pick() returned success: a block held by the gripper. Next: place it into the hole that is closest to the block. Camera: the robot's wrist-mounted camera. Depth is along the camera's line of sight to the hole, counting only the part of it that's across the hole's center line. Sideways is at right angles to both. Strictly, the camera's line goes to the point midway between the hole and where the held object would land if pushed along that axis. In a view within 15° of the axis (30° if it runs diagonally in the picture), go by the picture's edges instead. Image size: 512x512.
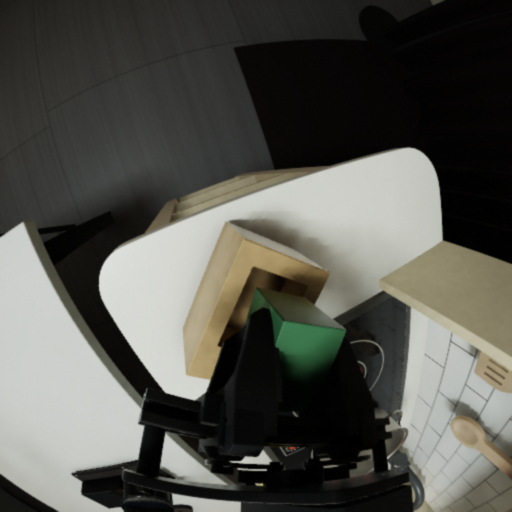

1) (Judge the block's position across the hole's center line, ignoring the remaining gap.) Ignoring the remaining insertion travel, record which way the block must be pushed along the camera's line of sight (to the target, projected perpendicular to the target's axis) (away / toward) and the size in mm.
Toward, 5 mm
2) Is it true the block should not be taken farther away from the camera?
Yes
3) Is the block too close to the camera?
No.
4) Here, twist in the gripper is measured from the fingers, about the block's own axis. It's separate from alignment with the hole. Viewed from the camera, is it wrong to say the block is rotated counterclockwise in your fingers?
No
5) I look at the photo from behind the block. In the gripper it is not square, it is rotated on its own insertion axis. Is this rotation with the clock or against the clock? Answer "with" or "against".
against
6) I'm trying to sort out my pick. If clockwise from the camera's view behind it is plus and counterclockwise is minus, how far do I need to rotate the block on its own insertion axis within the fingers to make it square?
7°
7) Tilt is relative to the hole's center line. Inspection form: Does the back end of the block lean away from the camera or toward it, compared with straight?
The back end leans 7° toward the camera.
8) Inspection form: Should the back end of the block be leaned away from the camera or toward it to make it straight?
The back end should be leaned 7° away from the camera.
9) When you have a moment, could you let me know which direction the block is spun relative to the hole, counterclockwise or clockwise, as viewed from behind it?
Counterclockwise
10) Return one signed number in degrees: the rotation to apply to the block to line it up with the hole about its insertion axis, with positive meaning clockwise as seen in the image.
6
